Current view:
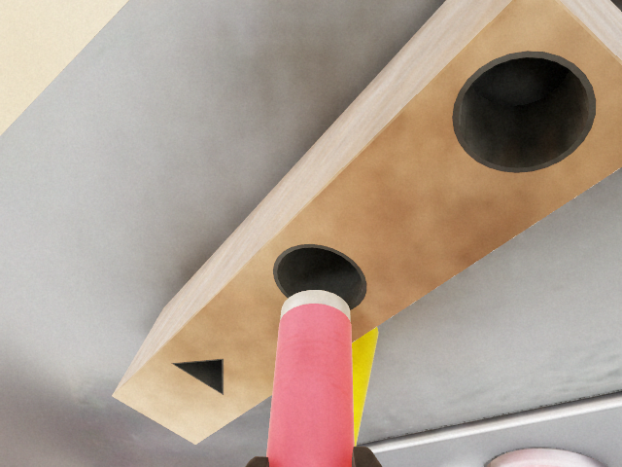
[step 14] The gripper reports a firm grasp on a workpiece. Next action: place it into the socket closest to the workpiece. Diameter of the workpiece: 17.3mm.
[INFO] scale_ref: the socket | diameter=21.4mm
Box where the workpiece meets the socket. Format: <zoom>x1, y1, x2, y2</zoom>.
<zoom>110, 107, 470, 467</zoom>
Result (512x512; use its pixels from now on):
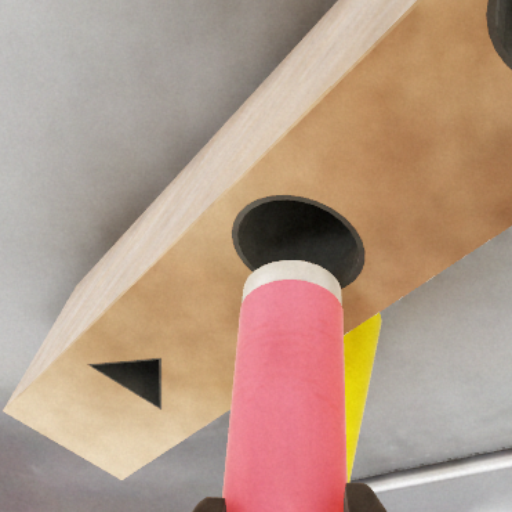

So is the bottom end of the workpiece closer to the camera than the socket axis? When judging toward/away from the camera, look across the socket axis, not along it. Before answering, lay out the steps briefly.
Leading end at x=292, y=291, socket at x=297, y=247
Gap along the axis ≈ 4.5 mm
Pushed straight in, it lands at x=298, y=272
Its miss has a component of 23.9 px farther from the camera
Scale that way ≈ 3.87 px/mm
Offset = 23.9 / 3.87 = 6.2 mm
Answer: No

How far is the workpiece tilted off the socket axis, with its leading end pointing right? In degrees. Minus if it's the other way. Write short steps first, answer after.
Leading end at x=292, y=291
30 mm back along its center line: x=287, y=449
If it were straight, that would be at x=244, y=443
The difference has a component of 42.6 px right
At about 6.88 px/mm, that's 42.6 / 6.88 = 6.2 mm
Its rear end leans asin(6.2 / 30) = 12° that way, so its leading end points left
Answer: -12
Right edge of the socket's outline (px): x=356, y=266
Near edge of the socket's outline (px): x=310, y=204
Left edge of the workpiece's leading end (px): x=244, y=283
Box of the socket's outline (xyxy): [238, 200, 358, 290]
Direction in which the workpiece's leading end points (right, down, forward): [0.03, -0.66, 0.75]
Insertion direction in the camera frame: [0.24, -0.63, 0.74]
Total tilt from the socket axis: 12°
